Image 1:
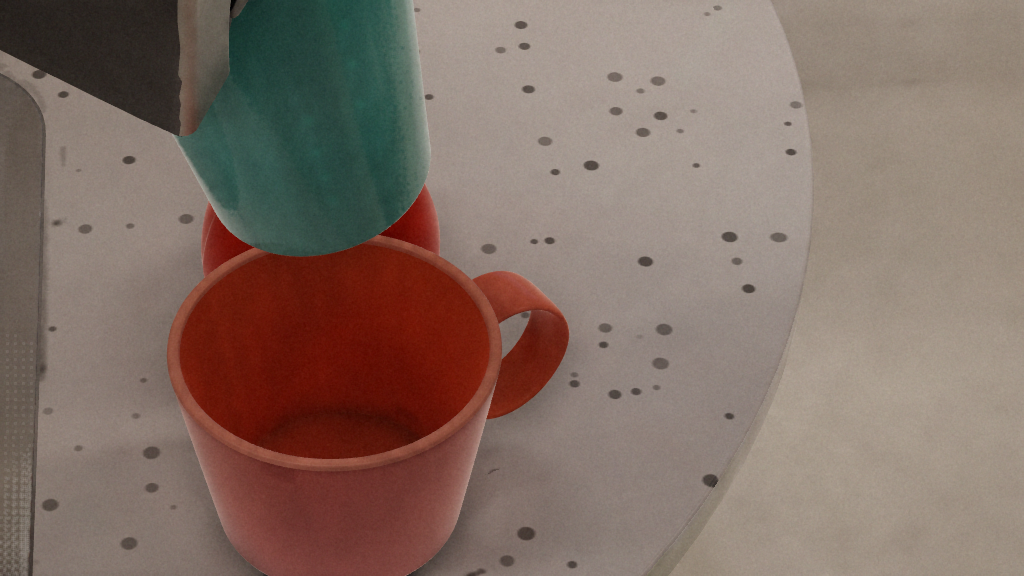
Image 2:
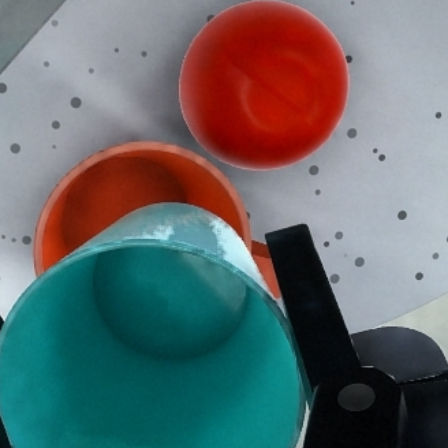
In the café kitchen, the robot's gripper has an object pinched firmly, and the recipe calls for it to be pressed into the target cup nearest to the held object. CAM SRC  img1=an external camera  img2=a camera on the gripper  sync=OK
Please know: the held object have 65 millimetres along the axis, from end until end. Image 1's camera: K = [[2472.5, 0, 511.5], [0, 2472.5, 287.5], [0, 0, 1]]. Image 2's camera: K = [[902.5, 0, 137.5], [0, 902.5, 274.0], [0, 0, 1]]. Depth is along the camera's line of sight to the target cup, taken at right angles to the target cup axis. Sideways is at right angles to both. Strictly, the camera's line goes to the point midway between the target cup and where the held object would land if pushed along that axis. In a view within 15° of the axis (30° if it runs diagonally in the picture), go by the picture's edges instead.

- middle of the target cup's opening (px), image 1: [334, 342]
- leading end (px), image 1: [320, 171]
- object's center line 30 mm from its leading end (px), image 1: [281, 47]
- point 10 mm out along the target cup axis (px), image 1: [333, 301]
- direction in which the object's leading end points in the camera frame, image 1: [0.14, 0.60, 0.79]
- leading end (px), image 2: [171, 283]
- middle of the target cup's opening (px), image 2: [144, 252]
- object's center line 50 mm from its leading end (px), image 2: [155, 359]
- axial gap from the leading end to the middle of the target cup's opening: 37.5 mm
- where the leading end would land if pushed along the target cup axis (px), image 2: [147, 242]
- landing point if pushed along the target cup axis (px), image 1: [326, 333]
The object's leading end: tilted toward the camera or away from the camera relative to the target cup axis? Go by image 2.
away
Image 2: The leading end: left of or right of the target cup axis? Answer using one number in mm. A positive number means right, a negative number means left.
1.9
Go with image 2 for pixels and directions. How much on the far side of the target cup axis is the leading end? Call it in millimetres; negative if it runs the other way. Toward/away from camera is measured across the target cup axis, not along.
-2.0
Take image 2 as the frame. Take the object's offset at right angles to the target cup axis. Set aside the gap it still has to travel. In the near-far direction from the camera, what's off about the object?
It's too near the camera.
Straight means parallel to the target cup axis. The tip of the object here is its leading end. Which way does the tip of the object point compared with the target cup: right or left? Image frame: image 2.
Right
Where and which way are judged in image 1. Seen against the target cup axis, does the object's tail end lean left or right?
left
